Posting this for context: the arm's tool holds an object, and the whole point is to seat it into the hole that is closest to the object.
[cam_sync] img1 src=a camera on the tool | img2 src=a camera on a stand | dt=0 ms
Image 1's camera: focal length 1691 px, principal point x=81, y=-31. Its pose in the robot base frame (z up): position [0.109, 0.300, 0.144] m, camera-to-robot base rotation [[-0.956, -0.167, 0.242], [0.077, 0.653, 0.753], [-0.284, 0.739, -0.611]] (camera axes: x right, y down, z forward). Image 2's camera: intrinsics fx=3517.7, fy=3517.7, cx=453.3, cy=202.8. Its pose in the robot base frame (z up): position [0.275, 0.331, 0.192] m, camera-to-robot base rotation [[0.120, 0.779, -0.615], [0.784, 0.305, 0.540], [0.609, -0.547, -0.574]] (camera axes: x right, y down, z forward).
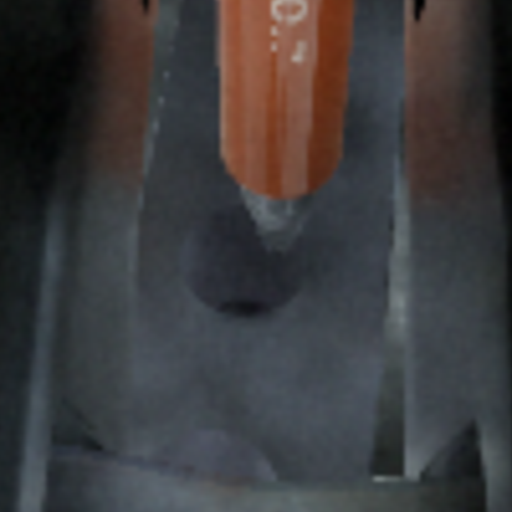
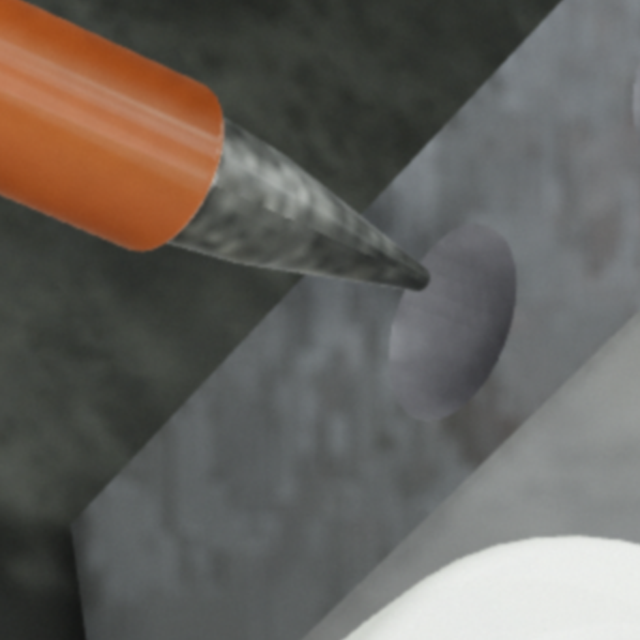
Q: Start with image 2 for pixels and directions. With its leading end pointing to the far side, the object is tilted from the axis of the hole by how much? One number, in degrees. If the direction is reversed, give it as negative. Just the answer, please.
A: 1.5
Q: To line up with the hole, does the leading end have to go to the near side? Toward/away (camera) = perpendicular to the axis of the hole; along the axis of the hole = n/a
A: Yes
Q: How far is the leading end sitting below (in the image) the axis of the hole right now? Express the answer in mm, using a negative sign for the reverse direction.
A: -1.9
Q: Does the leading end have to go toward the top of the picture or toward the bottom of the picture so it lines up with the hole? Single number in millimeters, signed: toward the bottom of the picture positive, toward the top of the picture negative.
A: 1.9
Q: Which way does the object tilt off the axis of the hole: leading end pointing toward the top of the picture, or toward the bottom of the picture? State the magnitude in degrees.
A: Down, 2.9 deg
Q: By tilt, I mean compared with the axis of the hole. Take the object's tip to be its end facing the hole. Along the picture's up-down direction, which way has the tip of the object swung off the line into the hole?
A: Downward
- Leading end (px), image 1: x=277, y=254
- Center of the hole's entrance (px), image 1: x=244, y=259
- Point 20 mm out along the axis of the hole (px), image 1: x=243, y=156
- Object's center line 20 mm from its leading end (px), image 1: x=280, y=160
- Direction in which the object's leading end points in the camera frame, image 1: [0.08, 0.61, 0.79]
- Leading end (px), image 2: x=426, y=282
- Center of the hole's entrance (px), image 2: x=451, y=321
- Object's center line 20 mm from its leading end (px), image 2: x=199, y=181
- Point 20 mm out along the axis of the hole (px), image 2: x=214, y=234
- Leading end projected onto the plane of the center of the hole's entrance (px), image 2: x=438, y=286
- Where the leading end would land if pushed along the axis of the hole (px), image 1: x=277, y=259
